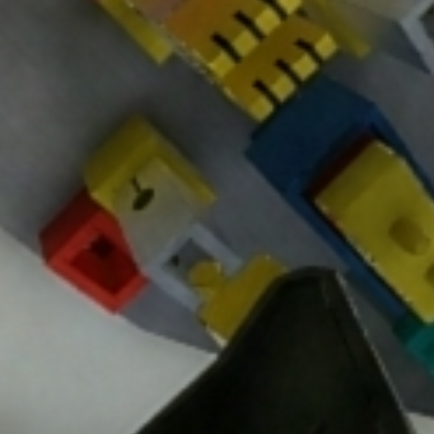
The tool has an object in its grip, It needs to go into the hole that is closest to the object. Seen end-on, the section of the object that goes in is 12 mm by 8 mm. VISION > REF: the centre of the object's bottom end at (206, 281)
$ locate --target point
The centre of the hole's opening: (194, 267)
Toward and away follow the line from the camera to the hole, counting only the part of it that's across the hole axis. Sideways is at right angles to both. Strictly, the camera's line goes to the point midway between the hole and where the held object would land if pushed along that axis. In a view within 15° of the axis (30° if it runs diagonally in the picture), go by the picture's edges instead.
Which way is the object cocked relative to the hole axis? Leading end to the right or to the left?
left
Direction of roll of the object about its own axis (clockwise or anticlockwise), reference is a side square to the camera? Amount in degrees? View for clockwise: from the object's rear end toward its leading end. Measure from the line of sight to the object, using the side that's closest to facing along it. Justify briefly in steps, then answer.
Across its leading end, its midline runs from (198, 288) to (214, 274)
Square to the camera, that would run from (199, 290) to (212, 272)
So it's rolled about 13° clockwise
Answer: clockwise, 13°
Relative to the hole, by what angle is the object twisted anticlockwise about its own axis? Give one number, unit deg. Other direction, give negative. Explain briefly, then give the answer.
Across its leading end, its midline runs from (198, 288) to (214, 274)
Matched to the hole, that would run from (199, 289) to (212, 273)
So it's rolled about 11° clockwise
Answer: -11
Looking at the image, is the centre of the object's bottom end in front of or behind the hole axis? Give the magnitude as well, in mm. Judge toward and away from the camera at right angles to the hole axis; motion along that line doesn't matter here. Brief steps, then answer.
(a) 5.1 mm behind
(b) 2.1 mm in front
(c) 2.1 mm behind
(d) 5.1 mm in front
Leading end at (206, 281), hole at (194, 267)
Gap along the axis ≈ 14.4 mm
Pushed straight in, it lands at (189, 252)
Its miss has a component of 15.2 px toward the viewer
Scale that way ≈ 2.99 px/mm
Offset = 15.2 / 2.99 = 5.1 mm
Answer: d
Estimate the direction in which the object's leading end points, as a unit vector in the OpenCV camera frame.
[-0.55, -0.24, 0.80]
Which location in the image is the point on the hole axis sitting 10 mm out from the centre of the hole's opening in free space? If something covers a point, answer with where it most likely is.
(205, 287)
